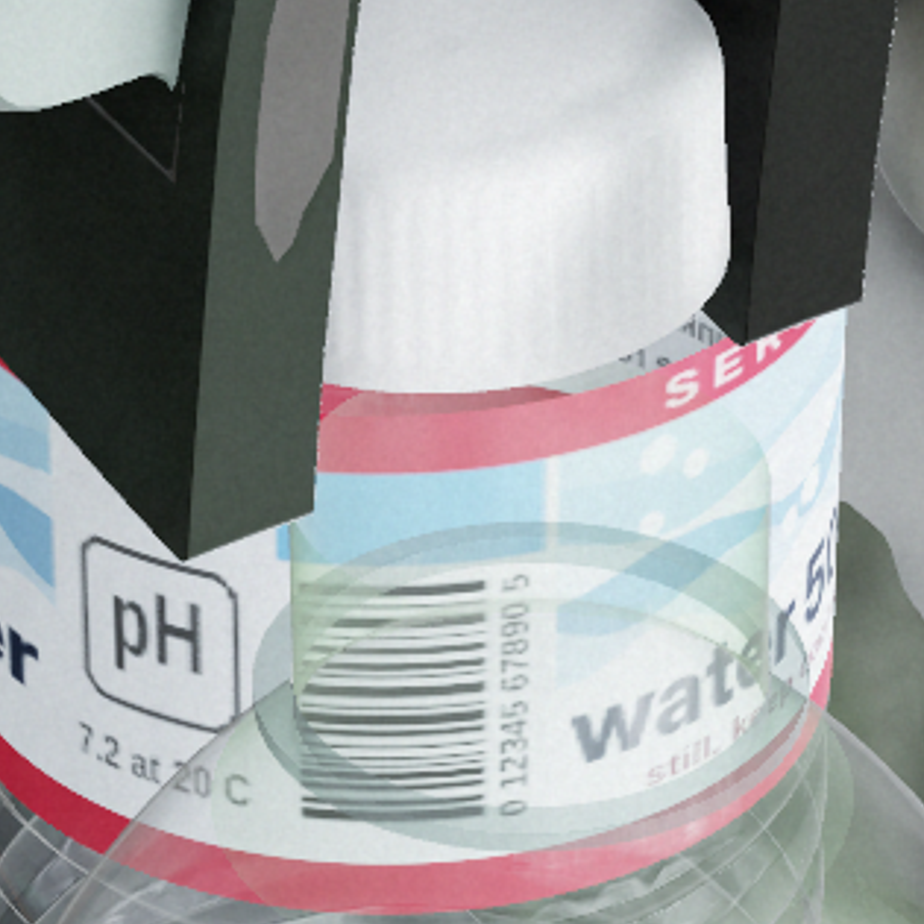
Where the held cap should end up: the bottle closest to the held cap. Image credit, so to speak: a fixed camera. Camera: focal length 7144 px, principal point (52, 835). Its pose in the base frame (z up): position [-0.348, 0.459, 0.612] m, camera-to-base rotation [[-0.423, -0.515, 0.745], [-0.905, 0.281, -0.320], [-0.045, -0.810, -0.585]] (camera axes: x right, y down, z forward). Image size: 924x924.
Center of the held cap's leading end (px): (446, 247)
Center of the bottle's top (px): (529, 667)
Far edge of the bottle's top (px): (527, 513)
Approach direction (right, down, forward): [0.05, 0.81, 0.59]
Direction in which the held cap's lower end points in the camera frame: [0.06, 0.82, 0.56]
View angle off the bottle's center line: 55°
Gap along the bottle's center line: 25.2 mm
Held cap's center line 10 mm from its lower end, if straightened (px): (443, 65)
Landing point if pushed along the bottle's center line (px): (452, 679)
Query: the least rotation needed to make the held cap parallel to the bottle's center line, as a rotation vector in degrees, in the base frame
[0, -2, 0]
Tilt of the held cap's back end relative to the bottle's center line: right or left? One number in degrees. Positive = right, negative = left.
-1
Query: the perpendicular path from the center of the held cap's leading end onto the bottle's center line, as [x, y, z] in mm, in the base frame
[-0.9, -3.9, 0.0]
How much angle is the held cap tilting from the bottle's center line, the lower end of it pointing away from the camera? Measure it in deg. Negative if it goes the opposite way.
-1
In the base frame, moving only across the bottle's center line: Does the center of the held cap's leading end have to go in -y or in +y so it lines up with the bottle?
-y
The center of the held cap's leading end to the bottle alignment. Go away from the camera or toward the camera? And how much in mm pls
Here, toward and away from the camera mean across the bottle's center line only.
1.0 mm away
